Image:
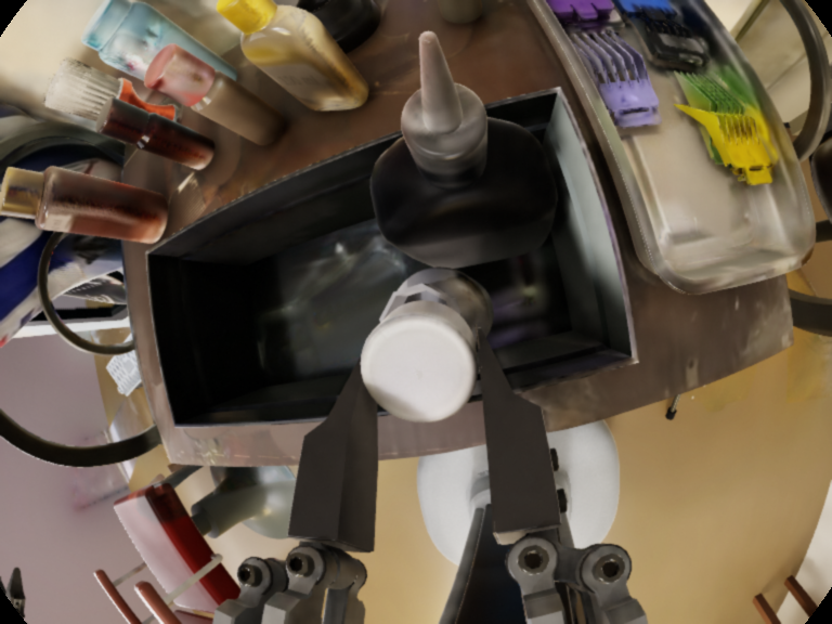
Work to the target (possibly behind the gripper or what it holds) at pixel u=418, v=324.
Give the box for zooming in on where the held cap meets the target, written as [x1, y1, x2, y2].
[350, 250, 550, 450]
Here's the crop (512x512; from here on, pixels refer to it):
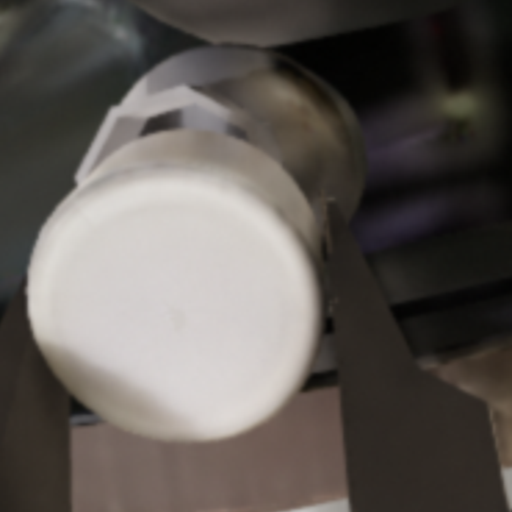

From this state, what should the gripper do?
Tilt the held cap's back end 7° left and 11° up in the image, pivoting on its leading end. Move the held cap 4 mm left and 7 mm up in the image. Then push it straight on.
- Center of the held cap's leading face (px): (194, 256)
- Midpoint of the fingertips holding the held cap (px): (182, 228)
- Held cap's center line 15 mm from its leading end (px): (181, 303)
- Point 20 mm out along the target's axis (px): (130, 205)
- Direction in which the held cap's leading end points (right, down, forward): [0.12, -0.23, 0.97]
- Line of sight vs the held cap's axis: 20°
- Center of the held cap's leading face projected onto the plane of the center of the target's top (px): (204, 249)
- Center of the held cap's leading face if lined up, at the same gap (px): (162, 195)
